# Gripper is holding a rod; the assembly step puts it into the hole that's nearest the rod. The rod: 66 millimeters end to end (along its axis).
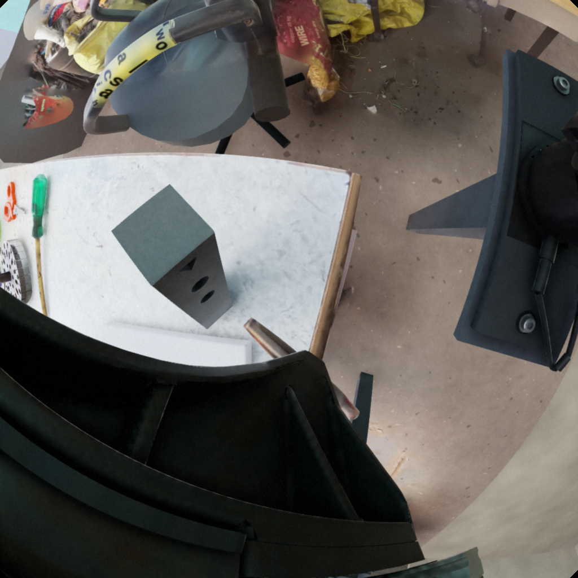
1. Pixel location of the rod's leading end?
(247, 321)
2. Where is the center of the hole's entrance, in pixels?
(200, 284)
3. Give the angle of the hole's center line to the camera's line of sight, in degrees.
72
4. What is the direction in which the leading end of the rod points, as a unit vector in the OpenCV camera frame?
[-0.73, -0.68, -0.06]
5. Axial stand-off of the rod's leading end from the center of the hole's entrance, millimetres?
25.9 mm
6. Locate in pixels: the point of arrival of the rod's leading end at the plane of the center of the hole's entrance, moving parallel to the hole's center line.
(206, 276)
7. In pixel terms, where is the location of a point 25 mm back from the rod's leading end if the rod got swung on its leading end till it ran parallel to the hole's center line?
(289, 365)
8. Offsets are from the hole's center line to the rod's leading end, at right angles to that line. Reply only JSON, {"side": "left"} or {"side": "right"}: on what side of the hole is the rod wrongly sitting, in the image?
{"side": "right"}
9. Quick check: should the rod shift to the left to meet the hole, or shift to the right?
It should shift to the left.
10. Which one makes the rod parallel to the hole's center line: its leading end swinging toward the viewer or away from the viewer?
away
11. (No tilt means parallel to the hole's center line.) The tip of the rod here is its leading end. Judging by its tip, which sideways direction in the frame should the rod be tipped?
Right
